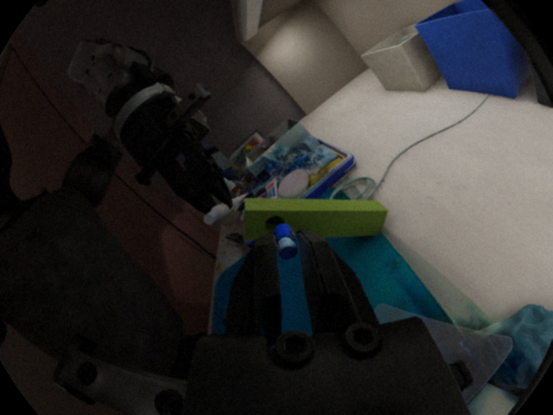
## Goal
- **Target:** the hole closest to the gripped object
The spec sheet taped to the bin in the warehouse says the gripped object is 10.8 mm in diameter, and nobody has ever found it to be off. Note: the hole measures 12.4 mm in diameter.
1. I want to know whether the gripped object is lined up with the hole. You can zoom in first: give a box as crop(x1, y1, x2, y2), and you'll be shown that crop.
crop(220, 190, 330, 300)
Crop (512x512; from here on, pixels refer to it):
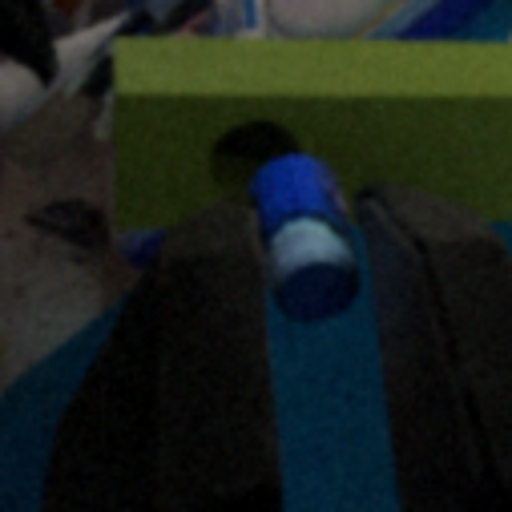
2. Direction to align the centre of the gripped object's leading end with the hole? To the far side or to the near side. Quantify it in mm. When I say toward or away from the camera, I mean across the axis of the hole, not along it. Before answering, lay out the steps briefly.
Leading end at (293, 194), hole at (255, 161)
Gap along the axis ≈ 19.0 mm
Pushed straight in, it lands at (269, 115)
Its miss has a component of 40.5 px to the near side
Scale that way ≈ 6.48 px/mm
Offset = 40.5 / 6.48 = 6.2 mm
=> far side, 6.2 mm
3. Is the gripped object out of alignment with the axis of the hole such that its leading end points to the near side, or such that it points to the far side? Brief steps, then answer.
If it were straight, the gripped object would be seen about 34° from end-on
It's seen about 31° from end-on
Its rear end leans 34 - 31 = 3° to the near side, so its leading end points to the far side
=> far side
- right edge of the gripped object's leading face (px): (339, 181)
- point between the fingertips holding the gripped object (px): (307, 206)
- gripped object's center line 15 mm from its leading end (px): (311, 268)
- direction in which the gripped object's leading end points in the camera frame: [-0.10, -0.41, 0.91]
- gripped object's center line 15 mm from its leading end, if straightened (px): (317, 272)
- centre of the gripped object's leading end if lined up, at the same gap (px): (276, 244)
